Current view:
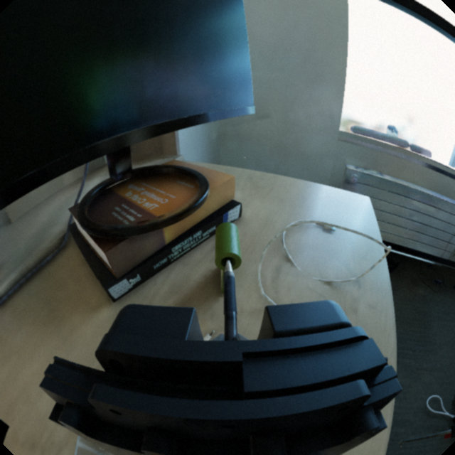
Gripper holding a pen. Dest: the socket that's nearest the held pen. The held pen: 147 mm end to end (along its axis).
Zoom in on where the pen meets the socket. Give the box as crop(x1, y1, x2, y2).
crop(180, 220, 280, 320)
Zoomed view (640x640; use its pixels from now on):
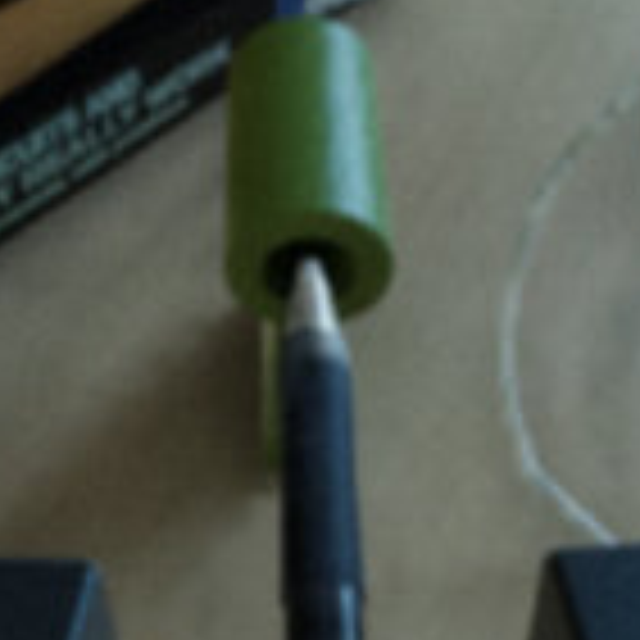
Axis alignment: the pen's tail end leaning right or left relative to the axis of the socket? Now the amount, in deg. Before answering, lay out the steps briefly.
Leading end at (309, 264)
50 mm back along its center line: (315, 549)
If it were straight, that would be at (320, 542)
The difference has a component of 6.0 px left
At about 7.79 px/mm, that's 6.0 / 7.79 = 0.8 mm
Its tail end leans asin(0.8 / 50) = 1° that way, so its leading end points right
Answer: 1 deg left
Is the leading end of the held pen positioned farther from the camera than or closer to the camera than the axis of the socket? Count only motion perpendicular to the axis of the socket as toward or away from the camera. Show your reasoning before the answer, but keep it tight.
Leading end at (309, 264), socket at (309, 272)
Gap along the axis ≈ 7.8 mm
Pushed straight in, it lands at (308, 228)
Its miss has a component of 43.5 px closer to the camera
Scale that way ≈ 4.38 px/mm
Offset = 43.5 / 4.38 = 9.9 mm
Answer: closer
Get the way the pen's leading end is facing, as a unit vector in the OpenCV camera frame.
[-0.01, -0.63, 0.77]
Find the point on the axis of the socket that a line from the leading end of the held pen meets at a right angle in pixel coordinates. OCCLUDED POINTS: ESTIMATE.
(310, 307)
